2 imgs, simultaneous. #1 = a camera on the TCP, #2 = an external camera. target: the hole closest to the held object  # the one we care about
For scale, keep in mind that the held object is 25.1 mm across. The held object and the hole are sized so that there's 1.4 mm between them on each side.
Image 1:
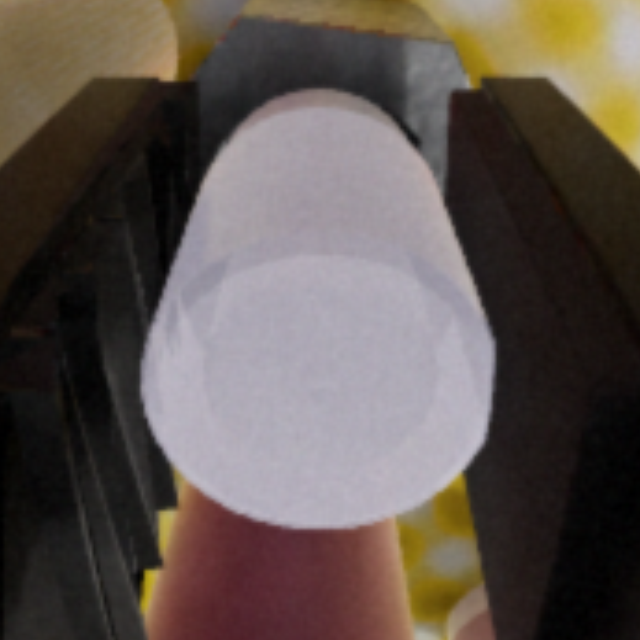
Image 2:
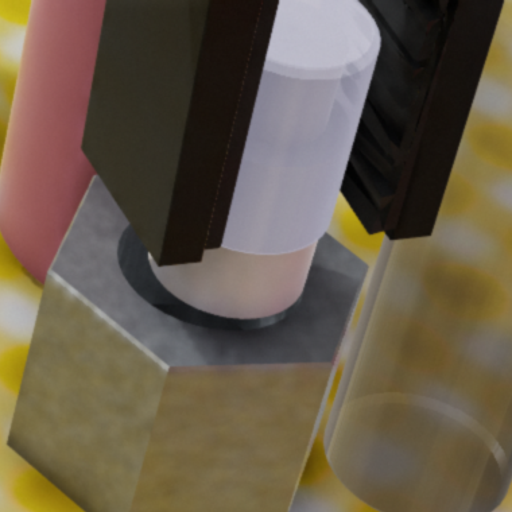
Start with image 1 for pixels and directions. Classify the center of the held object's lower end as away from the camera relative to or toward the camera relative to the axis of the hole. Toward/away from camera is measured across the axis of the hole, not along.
toward

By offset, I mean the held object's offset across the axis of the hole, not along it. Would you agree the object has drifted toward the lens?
Yes

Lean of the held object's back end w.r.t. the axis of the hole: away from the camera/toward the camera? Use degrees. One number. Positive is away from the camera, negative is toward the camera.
-0.4
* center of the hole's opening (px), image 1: [322, 204]
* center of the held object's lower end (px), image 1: [319, 187]
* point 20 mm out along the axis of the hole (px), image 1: [322, 276]
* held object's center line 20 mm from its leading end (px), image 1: [319, 256]
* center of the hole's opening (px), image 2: [211, 266]
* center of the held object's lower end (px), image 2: [226, 265]
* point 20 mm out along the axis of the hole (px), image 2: [240, 160]
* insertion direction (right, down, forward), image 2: [-0.20, 0.73, 0.65]
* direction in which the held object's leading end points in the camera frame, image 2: [-0.20, 0.73, 0.66]
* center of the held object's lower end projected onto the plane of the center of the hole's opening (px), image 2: [222, 280]
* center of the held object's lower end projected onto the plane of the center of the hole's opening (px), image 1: [319, 179]

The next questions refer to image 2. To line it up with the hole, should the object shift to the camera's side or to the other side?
the other side

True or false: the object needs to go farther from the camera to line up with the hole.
True
